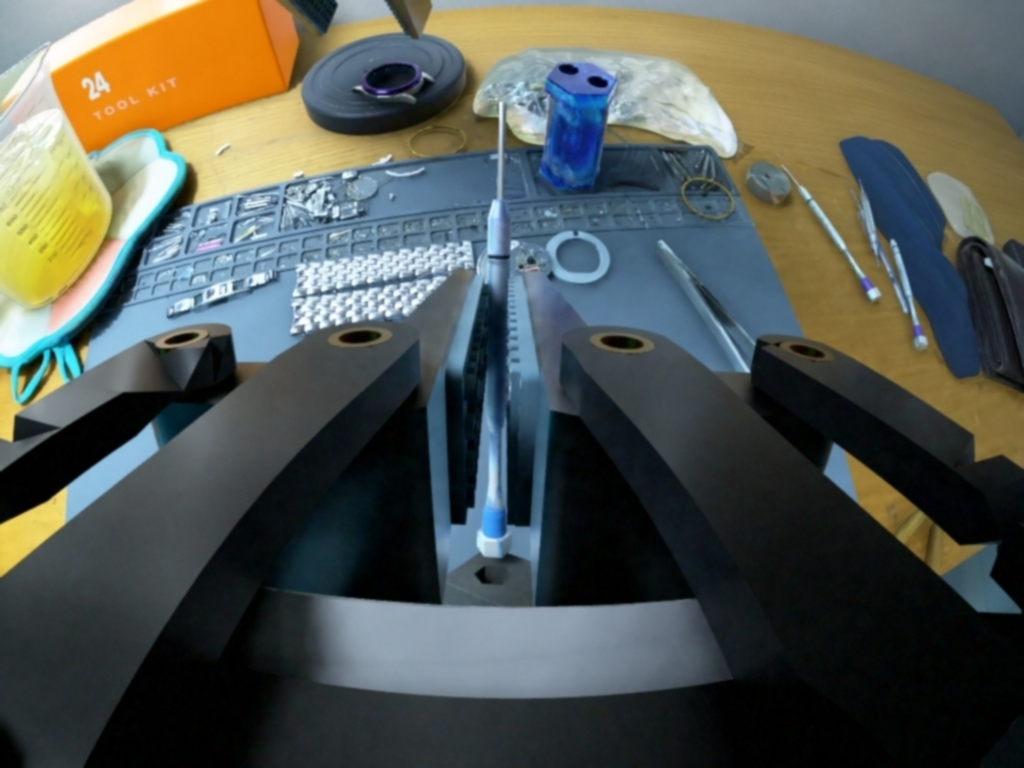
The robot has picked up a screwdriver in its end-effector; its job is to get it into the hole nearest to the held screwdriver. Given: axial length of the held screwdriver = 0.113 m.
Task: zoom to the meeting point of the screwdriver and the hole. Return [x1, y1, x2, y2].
[380, 430, 580, 630]
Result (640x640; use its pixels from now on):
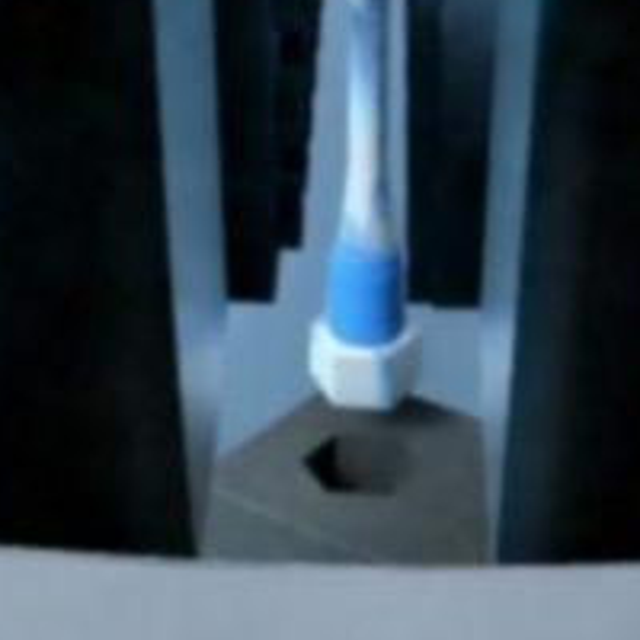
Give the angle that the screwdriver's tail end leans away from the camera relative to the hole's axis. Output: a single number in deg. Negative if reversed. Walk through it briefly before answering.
If it were straight, the screwdriver would be seen about 59° from end-on
It's seen about 51° from end-on
Its tail end leans 59 - 51 = 8° towards the camera, so its leading end points away from the camera
Answer: -8
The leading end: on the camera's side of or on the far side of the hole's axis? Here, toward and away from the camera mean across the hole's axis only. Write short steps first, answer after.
Leading end at [365, 379], hole at [362, 464]
Gap along the axis ≈ 4.3 mm
Pushed straight in, it lands at [365, 420]
Its miss has a component of 43.1 px away from the camera
Scale that way ≈ 6.26 px/mm
Offset = 43.1 / 6.26 = 6.9 mm
Answer: far side
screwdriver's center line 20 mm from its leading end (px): [368, 186]
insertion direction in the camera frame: [-0.03, 0.98, 0.21]
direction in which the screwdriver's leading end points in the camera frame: [-0.03, 0.94, 0.33]
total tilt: 8°
